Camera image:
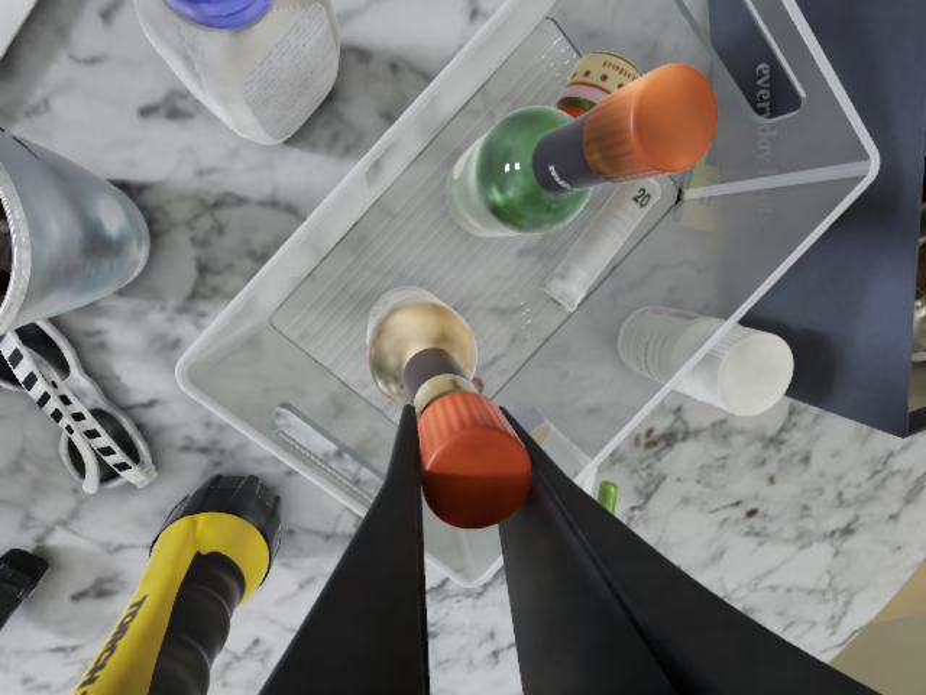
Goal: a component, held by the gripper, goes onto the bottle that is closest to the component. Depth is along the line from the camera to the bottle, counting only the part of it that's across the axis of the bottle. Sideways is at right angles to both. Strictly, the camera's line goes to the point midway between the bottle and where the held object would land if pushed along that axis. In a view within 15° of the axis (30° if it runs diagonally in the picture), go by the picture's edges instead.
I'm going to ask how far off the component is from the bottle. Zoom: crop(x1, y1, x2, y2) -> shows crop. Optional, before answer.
crop(340, 360, 500, 520)
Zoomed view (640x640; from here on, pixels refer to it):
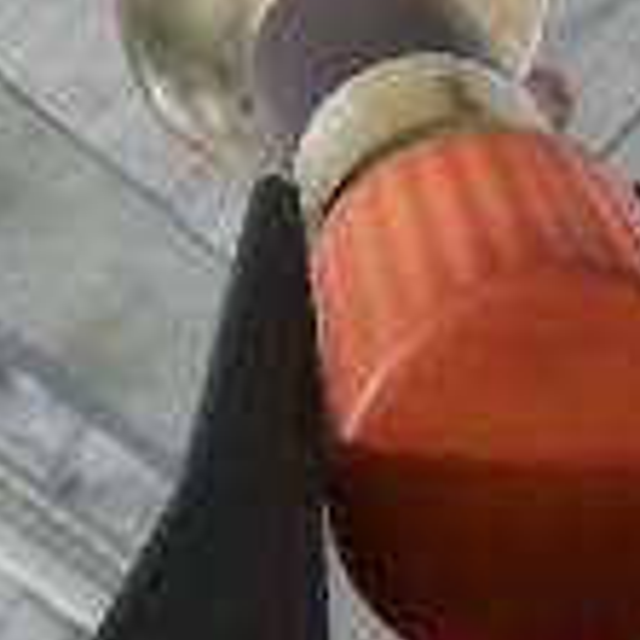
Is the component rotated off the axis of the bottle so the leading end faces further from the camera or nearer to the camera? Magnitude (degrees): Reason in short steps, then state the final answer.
Leading end at [482, 306]
20 mm back along its center line: [548, 465]
If it were straight, that would be at [554, 466]
The difference has a component of 2.7 px nearer to the camera
At about 17.01 px/mm, that's 2.7 / 17.01 = 0.2 mm
Its back end leans asin(0.2 / 20) = 1° that way, so its leading end points further from the camera
Answer: further, 1 degree
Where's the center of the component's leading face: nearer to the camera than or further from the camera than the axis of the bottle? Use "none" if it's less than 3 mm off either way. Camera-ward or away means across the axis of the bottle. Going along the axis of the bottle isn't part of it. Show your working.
Leading end at [482, 306], bottle at [458, 254]
Gap along the axis ≈ 13.2 mm
Pushed straight on, it lands at [446, 227]
Its miss has a component of 29.2 px nearer to the camera
Scale that way ≈ 13.2 px/mm
Offset = 29.2 / 13.2 = 2.2 mm
Answer: none
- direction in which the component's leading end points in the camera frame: [-0.18, -0.22, 0.96]
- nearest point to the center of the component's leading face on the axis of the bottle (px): [495, 335]
